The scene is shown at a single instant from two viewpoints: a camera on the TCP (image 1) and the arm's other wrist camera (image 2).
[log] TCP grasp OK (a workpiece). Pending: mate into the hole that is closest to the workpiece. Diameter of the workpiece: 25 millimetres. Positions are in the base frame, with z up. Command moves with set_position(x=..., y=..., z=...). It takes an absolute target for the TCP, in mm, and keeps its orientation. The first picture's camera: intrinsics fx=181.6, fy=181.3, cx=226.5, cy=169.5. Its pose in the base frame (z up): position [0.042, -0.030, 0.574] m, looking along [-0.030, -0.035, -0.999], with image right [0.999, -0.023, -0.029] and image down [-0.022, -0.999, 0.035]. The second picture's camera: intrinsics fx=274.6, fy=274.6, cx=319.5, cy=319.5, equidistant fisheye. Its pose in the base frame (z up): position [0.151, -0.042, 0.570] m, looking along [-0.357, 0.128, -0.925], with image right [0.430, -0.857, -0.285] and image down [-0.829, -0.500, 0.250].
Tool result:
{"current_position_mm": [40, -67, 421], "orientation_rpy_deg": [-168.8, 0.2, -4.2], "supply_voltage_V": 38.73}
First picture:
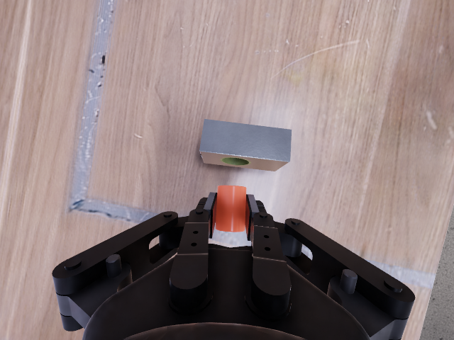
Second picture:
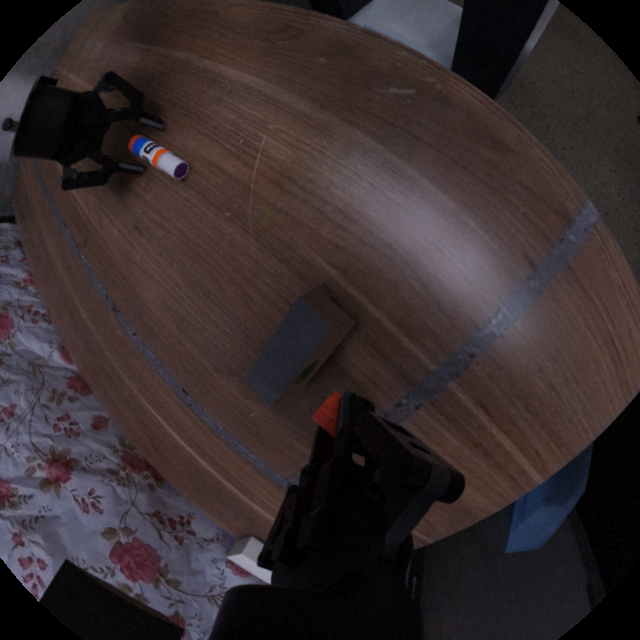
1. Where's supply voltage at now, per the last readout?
38.73 V
